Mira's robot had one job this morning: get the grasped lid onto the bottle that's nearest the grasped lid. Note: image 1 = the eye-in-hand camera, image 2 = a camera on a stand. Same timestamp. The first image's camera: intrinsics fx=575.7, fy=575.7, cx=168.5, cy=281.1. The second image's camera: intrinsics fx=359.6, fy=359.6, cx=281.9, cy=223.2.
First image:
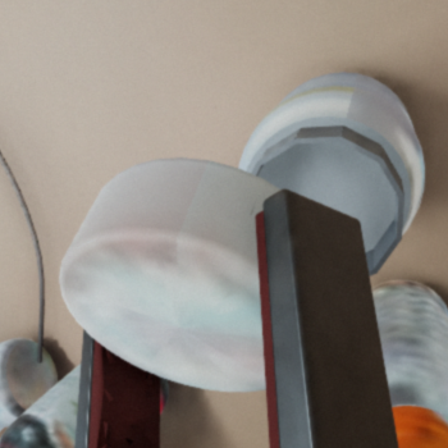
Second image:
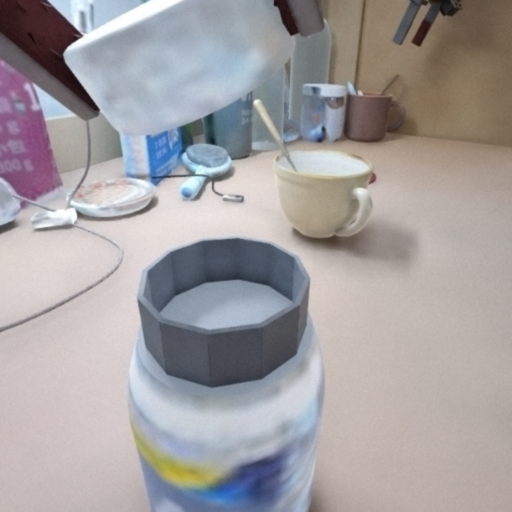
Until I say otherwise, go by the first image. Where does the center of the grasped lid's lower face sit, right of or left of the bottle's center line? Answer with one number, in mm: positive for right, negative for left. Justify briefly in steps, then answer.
Leading end at [207, 250], bottle at [317, 218]
Gap along the axis ≈ 47.1 mm
Pushed straight on, it lands at [249, 189]
Its miss has a component of 74.1 px left
Scale that way ≈ 3.6 px/mm
Offset = 74.1 / 3.6 = 20.6 mm
Final answer: -20.6
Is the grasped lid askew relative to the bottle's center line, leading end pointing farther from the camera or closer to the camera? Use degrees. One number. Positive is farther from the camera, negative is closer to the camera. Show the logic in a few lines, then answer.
If it were straight, the grasped lid would be seen about 26° from end-on
It's seen about 52° from end-on
Its back end leans 52 - 26 = 26° farther from the camera, so its leading end points closer to the camera
Final answer: -26
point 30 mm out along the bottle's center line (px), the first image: [306, 259]
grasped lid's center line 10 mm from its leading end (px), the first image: [194, 287]
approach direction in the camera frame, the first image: [0.31, -0.41, 0.86]
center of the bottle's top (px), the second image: [225, 274]
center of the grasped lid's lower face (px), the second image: [204, 82]
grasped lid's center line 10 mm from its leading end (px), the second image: [185, 43]
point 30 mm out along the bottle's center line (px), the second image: [221, 167]
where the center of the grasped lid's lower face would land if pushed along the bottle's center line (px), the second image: [213, 240]
